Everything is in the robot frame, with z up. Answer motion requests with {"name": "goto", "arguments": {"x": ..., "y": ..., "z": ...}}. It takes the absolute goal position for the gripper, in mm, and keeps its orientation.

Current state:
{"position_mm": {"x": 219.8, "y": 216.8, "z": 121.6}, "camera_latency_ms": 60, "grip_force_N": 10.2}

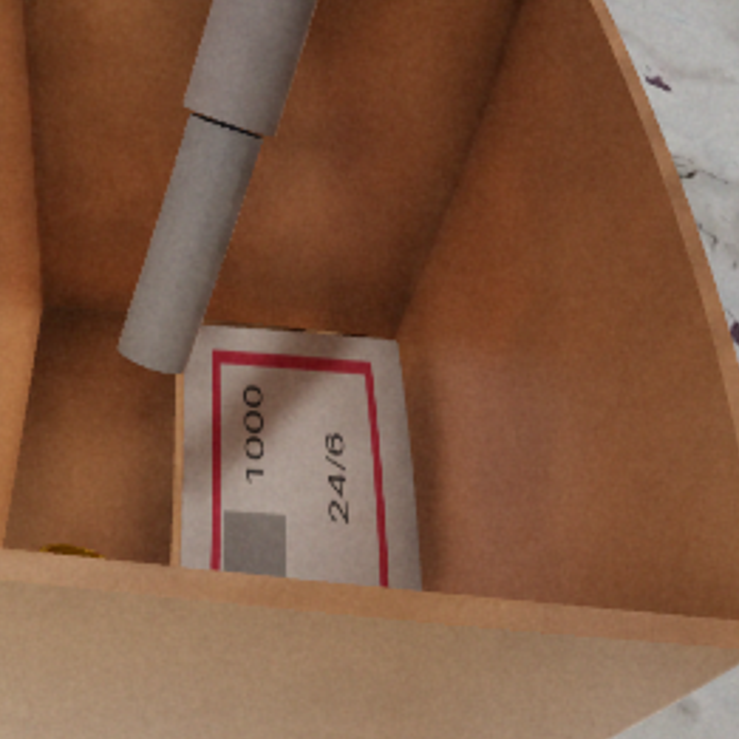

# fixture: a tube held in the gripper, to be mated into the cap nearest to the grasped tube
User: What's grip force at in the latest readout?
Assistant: 10.2 N
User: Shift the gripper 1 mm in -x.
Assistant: {"name": "goto", "arguments": {"x": 218.8, "y": 216.8, "z": 121.6}}
